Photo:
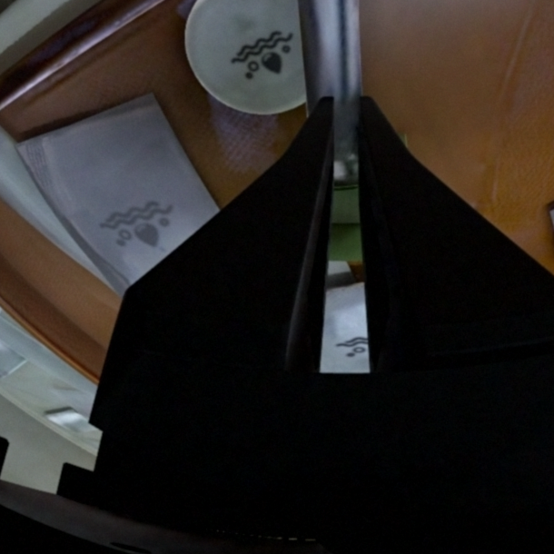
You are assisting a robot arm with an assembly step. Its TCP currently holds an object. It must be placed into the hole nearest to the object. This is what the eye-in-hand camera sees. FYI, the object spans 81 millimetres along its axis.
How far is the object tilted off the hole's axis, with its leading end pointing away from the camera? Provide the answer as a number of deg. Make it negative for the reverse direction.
0
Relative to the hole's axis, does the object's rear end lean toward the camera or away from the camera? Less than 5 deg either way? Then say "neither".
neither
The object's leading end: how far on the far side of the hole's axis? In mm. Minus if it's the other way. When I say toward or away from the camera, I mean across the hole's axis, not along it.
-2.1
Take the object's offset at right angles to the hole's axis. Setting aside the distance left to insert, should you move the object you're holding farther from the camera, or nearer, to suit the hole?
Farther
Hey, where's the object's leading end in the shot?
(340, 188)
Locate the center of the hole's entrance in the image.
(339, 184)
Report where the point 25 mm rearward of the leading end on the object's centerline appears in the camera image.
(335, 110)
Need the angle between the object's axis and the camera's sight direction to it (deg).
51
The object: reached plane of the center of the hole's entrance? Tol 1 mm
yes
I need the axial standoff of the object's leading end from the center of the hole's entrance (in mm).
0.2
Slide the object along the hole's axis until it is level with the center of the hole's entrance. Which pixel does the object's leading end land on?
(340, 189)
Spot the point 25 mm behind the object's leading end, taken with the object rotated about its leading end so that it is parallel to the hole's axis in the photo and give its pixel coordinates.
(336, 110)
